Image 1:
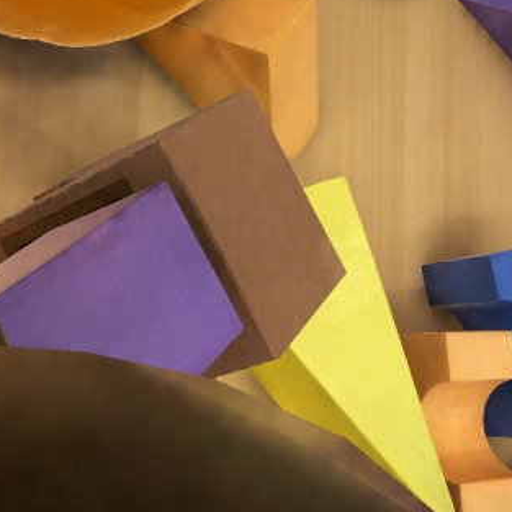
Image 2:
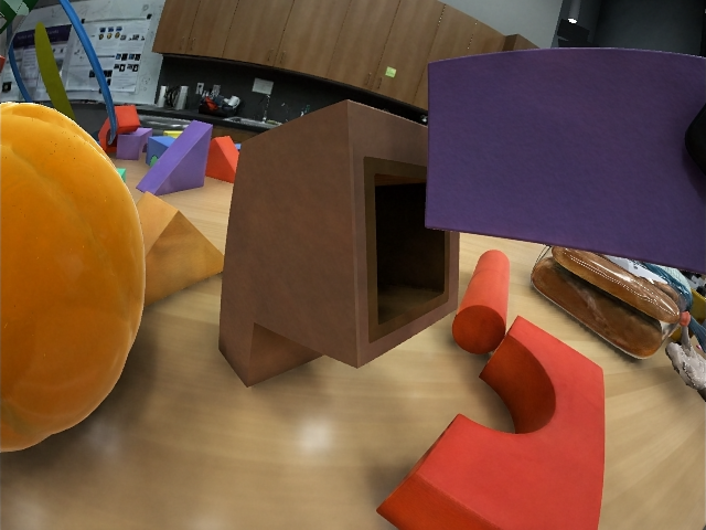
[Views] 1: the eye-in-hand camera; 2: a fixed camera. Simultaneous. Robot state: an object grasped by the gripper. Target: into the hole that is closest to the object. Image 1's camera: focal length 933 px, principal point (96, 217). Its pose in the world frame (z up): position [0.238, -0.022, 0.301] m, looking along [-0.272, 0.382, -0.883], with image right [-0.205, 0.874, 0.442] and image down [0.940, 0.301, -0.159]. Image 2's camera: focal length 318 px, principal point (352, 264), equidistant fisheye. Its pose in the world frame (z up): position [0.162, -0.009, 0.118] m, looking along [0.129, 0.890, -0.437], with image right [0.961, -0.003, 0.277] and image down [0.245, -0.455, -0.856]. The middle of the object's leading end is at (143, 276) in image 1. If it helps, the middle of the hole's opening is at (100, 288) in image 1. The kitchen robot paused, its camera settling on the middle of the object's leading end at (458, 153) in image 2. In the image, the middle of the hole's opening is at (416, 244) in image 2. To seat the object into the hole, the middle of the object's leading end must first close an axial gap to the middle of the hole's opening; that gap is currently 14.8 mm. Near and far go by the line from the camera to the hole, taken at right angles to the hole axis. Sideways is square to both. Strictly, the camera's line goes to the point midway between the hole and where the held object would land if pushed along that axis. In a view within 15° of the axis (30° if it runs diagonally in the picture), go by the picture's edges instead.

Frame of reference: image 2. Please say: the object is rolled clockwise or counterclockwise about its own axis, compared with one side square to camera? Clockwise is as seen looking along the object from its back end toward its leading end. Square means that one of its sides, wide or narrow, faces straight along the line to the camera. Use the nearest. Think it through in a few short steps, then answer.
Across its leading end, its midline runs from (455, 225) to (458, 86)
Square to the camera, that would run from (460, 223) to (453, 84)
So it's rolled about 9° clockwise
=> clockwise
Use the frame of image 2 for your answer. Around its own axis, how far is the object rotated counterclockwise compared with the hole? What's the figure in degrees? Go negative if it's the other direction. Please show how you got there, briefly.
Across its leading end, its midline runs from (455, 225) to (458, 86)
Matched to the hole, that would run from (456, 225) to (457, 86)
So it's rolled about 1° clockwise
=> -1
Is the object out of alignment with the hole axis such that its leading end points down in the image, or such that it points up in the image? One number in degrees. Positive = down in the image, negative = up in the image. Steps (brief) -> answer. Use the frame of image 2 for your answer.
Leading end at (458, 153)
50 mm back along its center line: (654, 167)
If it were straight, that would be at (654, 151)
The difference has a component of 16.0 px down in the image
At about 4.57 px/mm, that's 16.0 / 4.57 = 3.5 mm
Its back end leans asin(3.5 / 50) = 4° that way, so its leading end points up in the image
=> -4
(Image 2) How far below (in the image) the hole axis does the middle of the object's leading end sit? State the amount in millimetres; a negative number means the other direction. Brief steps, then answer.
Leading end at (458, 153), hole at (416, 244)
Gap along the axis ≈ 14.8 mm
Pushed straight in, it lands at (411, 158)
Its miss has a component of 86.1 px up in the image
Scale that way ≈ 3.45 px/mm
Offset = 86.1 / 3.45 = 25.0 mm
=> -25.0
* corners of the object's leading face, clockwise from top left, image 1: (49, 230), (166, 178), (246, 328), (122, 362)
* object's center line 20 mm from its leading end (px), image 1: (94, 317)
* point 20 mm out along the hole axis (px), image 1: (57, 321)
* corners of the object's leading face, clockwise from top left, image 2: (425, 61), (481, 105), (478, 223), (422, 228)
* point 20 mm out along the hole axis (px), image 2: (480, 248)
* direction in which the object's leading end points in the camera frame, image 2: [-0.75, -0.16, 0.65]
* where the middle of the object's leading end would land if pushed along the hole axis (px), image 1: (172, 252)
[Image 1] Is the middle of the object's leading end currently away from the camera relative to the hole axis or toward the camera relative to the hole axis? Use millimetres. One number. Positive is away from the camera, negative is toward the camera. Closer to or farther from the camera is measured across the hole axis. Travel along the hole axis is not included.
-24.6
